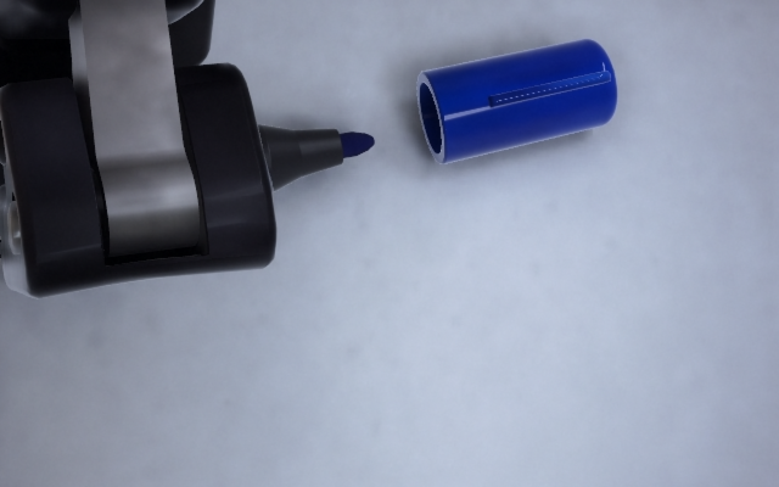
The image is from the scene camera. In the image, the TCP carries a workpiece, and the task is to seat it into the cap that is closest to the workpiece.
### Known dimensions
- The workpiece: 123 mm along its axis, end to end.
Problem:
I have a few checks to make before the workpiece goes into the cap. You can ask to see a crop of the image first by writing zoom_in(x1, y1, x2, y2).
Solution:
zoom_in(240, 30, 480, 270)
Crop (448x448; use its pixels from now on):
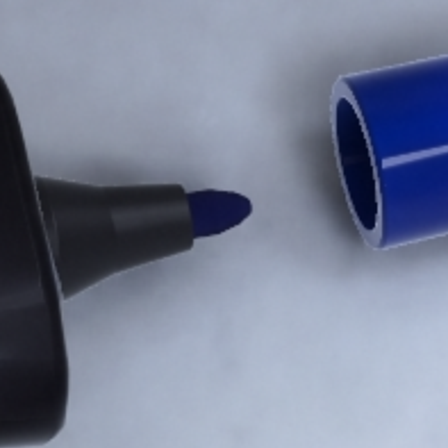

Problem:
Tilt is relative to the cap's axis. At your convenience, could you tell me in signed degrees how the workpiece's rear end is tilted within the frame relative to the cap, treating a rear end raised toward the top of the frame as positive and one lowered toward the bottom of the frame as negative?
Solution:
+3°
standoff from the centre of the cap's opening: 11 mm
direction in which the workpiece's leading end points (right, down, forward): [0.95, -0.18, 0.24]
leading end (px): [252, 205]

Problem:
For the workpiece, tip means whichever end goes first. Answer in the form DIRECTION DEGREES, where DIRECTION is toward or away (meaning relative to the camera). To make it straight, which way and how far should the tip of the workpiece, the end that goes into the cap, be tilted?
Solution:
toward 4

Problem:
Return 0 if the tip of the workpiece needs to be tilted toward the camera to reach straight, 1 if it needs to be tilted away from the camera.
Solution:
0

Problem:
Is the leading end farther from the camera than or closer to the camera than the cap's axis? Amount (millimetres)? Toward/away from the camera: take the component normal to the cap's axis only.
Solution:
2 mm farther

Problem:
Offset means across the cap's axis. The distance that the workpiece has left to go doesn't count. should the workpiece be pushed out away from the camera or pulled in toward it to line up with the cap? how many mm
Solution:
pulled in toward the camera, 2 mm
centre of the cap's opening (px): [356, 164]
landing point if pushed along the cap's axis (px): [356, 182]
